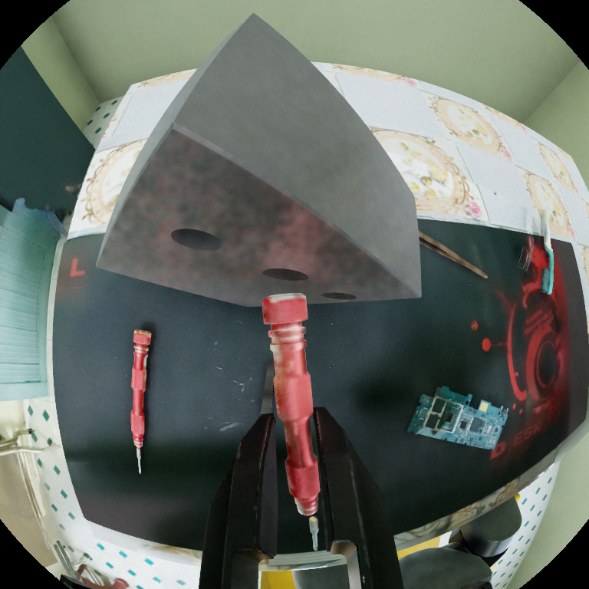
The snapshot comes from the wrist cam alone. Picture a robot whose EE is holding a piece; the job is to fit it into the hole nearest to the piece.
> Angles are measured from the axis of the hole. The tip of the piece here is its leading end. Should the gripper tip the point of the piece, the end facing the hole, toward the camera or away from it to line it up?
Away from it

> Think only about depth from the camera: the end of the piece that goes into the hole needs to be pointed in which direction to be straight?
Away from the camera

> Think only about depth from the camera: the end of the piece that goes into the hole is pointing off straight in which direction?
Toward the camera

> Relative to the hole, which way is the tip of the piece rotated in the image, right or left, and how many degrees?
Left, 12 degrees

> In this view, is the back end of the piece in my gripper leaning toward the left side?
No

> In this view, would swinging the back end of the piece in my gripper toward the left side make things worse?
No
